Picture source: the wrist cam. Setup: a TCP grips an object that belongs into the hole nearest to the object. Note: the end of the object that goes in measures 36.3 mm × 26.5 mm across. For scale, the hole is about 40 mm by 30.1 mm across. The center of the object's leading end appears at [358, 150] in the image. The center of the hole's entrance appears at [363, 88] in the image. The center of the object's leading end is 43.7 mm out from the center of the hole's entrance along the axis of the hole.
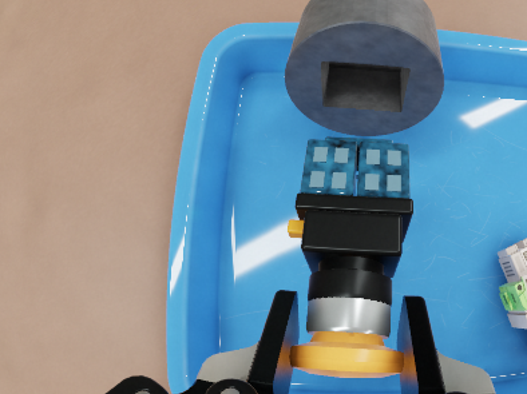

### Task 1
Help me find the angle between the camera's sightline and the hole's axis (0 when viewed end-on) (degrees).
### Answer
45
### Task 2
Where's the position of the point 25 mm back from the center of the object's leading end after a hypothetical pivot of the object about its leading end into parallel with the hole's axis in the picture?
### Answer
[354, 210]
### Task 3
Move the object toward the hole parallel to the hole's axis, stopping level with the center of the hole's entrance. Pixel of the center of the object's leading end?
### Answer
[364, 71]
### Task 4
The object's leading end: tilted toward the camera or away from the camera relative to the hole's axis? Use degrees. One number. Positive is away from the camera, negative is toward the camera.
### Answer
-1
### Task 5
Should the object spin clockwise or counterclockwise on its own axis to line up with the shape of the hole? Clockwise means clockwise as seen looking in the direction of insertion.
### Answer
clockwise
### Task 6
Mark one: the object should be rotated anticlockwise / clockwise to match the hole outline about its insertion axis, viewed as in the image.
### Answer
clockwise
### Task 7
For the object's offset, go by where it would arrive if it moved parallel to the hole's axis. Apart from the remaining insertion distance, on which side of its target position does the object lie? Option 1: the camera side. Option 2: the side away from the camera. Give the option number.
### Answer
1
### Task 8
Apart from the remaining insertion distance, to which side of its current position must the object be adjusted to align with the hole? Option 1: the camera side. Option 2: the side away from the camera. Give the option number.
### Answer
2
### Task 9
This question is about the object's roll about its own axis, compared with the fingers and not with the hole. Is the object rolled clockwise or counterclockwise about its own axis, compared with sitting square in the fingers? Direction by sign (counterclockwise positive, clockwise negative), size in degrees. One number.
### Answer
+2
